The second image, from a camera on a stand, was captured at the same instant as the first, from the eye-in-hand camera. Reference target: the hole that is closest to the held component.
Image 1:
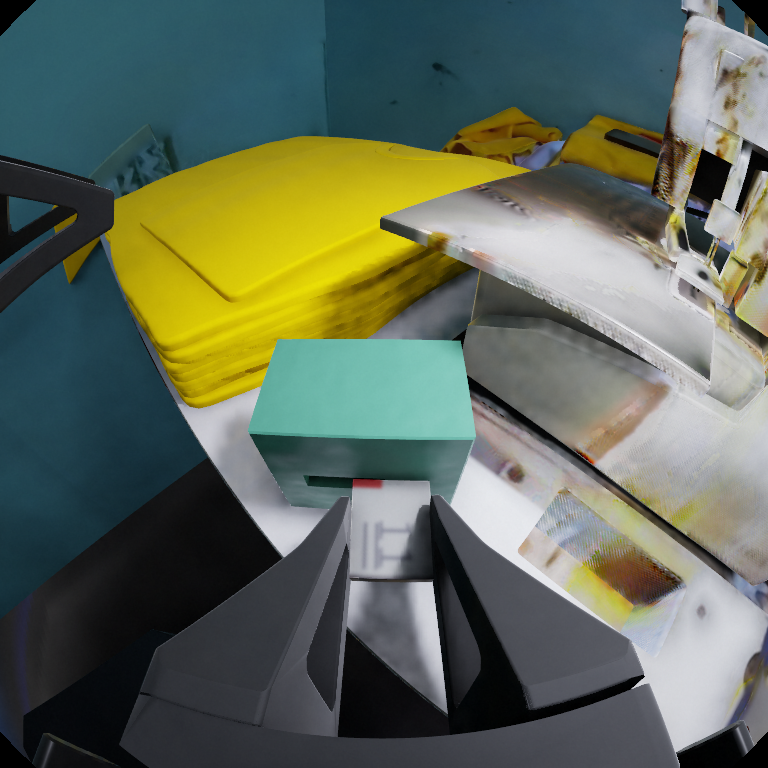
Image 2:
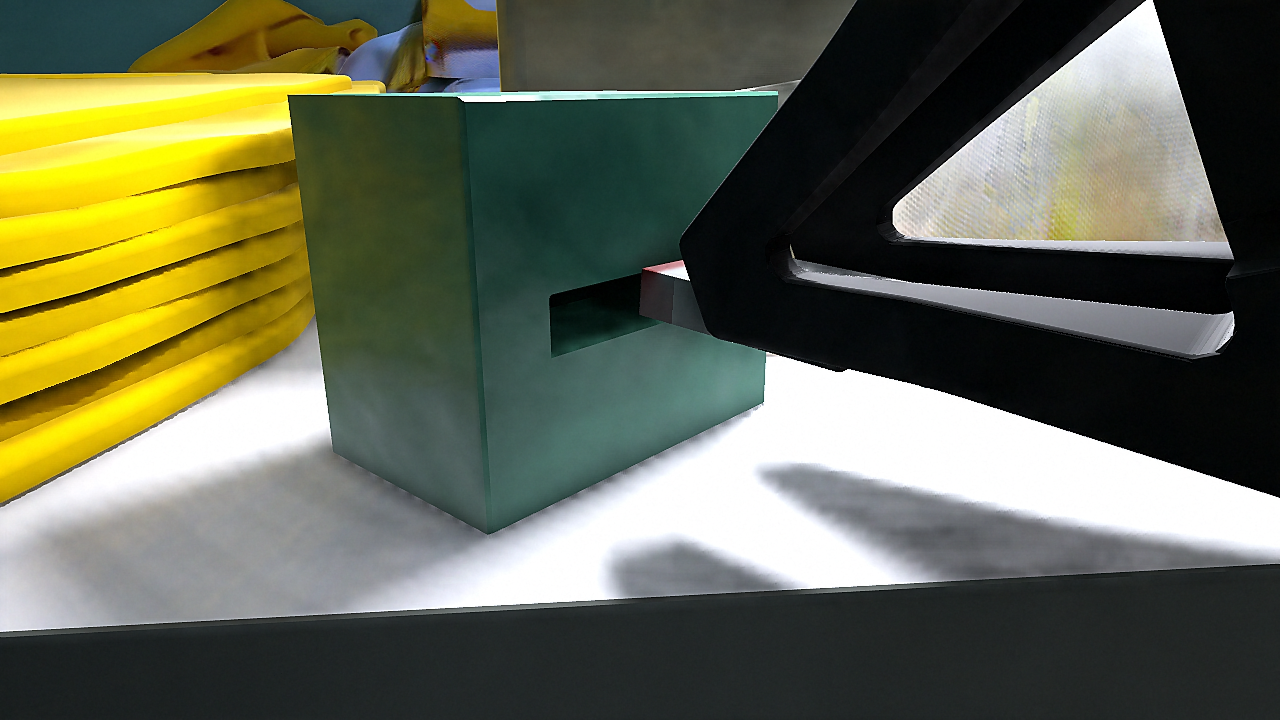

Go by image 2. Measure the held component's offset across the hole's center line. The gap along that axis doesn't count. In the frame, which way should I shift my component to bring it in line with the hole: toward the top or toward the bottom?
bottom

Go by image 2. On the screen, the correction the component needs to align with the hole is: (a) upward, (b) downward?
(b) downward

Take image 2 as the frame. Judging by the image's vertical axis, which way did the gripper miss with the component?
Up

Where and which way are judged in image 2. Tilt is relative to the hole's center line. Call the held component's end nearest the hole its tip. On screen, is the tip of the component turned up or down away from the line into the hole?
up

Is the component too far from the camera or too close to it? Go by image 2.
Too far from the camera, by 14.7 mm.

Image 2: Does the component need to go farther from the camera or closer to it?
Closer to the camera, by 14.7 mm.
